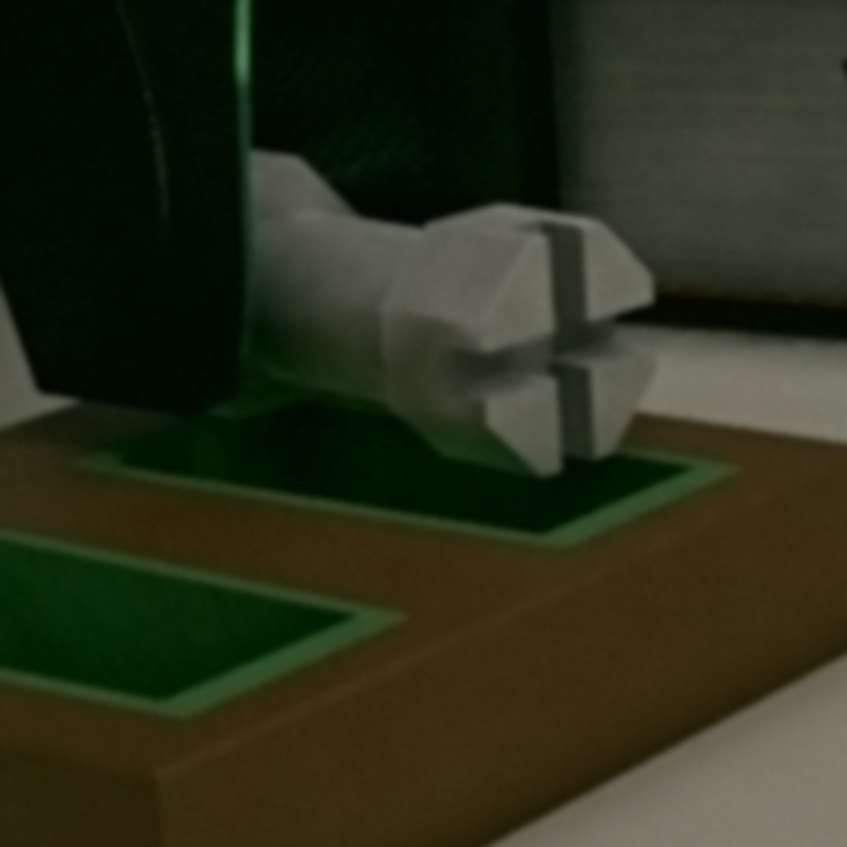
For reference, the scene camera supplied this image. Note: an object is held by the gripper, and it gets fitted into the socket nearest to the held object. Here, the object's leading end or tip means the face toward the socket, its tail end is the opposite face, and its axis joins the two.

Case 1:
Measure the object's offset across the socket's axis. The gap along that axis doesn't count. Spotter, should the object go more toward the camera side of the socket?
Yes
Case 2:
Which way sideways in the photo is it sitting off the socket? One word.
left
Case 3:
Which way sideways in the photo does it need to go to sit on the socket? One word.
right
